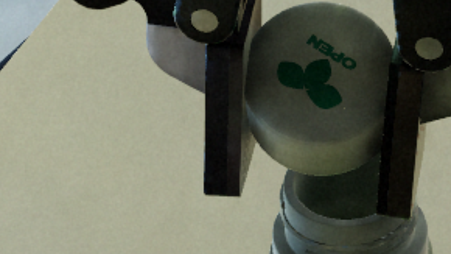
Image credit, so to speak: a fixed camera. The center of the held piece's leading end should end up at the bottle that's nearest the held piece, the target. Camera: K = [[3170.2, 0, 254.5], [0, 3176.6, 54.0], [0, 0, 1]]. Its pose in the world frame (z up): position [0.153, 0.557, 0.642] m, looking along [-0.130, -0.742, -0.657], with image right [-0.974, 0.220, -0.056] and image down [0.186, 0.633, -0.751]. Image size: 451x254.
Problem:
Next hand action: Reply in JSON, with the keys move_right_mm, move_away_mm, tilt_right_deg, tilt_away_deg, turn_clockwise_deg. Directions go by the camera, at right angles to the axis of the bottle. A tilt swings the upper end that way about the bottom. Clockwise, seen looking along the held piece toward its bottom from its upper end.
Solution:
{"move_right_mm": 4.0, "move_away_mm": -4.7, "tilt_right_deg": 1, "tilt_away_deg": 25, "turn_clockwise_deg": 0}

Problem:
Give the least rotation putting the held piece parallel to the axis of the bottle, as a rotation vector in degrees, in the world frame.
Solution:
[24, -6, 0]

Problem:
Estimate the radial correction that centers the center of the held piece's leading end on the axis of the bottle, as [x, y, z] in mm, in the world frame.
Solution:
[-2.9, 5.4, 0.0]

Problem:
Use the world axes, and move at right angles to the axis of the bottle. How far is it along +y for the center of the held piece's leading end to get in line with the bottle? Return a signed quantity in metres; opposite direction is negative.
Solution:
0.005

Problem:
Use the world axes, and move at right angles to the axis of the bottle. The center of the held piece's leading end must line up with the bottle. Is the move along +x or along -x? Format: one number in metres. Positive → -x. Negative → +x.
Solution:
0.003

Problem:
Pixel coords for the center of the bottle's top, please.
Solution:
(347, 181)

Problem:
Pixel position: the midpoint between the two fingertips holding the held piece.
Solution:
(316, 176)

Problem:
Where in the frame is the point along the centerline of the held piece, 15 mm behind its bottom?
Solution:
(319, 75)

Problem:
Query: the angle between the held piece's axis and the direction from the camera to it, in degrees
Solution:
23°

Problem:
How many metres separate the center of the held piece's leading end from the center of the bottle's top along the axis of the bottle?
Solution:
0.016 m

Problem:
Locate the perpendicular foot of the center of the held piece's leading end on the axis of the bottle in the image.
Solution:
(344, 121)

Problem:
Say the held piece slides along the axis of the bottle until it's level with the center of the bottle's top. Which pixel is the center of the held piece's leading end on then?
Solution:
(326, 166)

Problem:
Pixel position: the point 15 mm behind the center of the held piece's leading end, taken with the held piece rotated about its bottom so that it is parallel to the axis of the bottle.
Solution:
(320, 47)
